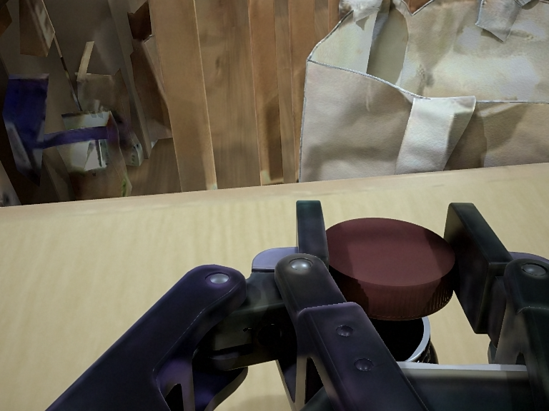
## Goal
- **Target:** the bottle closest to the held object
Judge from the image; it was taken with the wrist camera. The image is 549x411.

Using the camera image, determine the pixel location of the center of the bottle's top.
(377, 321)
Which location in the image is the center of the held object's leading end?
(381, 278)
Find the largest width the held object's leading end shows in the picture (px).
141 px
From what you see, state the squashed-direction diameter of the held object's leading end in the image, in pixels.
75 px
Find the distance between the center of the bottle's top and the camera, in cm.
19.1 cm
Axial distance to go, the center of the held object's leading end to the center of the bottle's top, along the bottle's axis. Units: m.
0.0256 m
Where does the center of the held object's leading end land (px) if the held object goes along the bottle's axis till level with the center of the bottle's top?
(375, 328)
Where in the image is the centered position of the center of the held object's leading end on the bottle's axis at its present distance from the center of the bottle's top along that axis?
(383, 271)
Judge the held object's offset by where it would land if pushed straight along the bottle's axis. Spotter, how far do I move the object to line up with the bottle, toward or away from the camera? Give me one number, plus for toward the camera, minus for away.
-2.9 mm
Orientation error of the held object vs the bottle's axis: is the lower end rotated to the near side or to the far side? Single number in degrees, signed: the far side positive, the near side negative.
-16
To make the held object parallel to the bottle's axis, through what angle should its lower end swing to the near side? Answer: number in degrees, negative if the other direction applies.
-16
